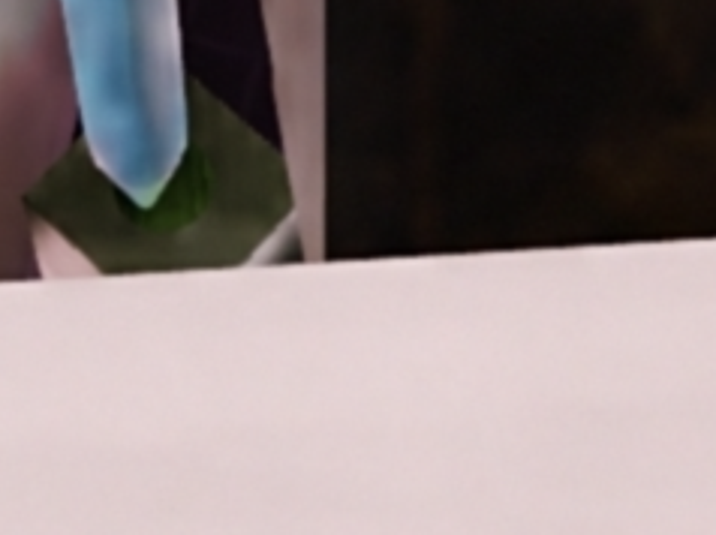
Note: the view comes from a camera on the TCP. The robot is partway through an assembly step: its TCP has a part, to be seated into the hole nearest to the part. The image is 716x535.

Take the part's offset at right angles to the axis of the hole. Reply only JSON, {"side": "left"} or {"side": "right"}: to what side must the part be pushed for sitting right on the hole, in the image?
{"side": "right"}
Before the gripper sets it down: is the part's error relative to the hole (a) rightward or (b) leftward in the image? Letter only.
b
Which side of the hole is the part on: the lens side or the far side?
the lens side
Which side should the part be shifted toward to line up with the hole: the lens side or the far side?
the far side
